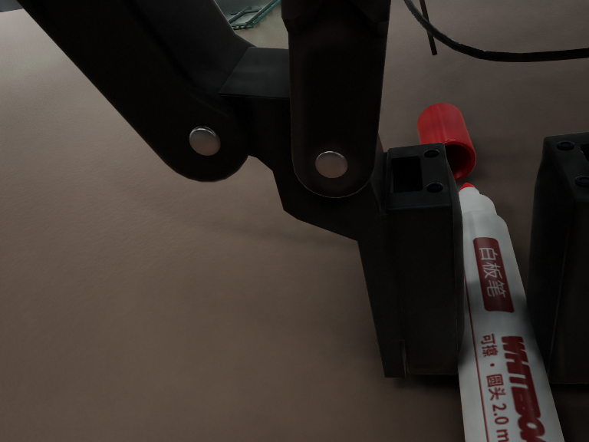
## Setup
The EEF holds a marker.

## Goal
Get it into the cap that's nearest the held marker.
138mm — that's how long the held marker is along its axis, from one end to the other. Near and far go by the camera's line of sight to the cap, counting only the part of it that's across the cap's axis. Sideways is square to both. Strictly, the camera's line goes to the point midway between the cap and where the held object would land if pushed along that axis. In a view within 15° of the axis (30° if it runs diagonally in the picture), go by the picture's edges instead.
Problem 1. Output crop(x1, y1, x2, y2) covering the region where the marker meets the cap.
crop(380, 110, 540, 270)
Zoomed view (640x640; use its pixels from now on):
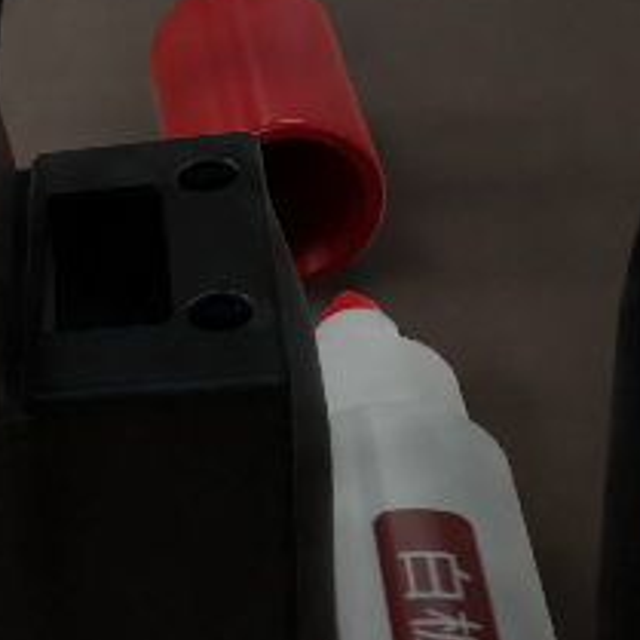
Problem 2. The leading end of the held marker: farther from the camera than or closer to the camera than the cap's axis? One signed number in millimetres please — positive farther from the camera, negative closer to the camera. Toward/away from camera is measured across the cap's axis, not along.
2.4
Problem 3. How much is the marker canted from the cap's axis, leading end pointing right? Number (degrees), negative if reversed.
3
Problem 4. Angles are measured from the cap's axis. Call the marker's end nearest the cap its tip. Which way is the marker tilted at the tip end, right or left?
Right
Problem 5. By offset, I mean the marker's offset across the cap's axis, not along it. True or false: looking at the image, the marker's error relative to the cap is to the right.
True
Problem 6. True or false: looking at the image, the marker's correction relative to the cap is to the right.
False
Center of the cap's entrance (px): (281, 211)
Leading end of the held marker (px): (347, 299)
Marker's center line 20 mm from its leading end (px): (375, 455)
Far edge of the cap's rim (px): (300, 276)
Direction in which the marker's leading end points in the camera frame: [0.18, -0.61, 0.77]
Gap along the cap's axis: 11.4 mm
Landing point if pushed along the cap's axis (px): (324, 223)
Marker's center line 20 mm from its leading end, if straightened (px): (394, 457)
